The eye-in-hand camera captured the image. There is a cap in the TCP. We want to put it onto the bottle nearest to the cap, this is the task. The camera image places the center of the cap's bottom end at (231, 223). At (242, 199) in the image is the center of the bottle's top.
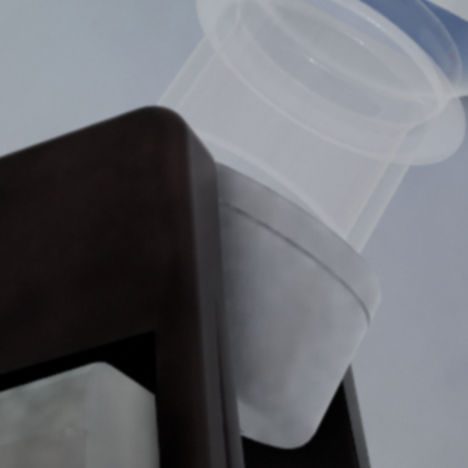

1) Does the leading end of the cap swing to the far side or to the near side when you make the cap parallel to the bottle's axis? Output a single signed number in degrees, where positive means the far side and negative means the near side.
0.4

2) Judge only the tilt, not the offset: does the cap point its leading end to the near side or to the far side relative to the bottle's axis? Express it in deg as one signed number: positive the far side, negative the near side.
-0.4

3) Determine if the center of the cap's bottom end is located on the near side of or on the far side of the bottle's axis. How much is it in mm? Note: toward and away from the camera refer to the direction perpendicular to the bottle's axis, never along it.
0.3 mm to the far side

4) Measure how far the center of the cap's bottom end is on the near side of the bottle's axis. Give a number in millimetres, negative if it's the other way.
-0.3

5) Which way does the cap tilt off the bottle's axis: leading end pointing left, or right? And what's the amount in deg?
4.9 deg left

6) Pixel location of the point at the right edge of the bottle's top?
(350, 270)

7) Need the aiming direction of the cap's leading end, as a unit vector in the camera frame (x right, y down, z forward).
[0.46, -0.79, 0.40]

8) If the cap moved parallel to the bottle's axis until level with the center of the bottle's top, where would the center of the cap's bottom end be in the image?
(244, 202)
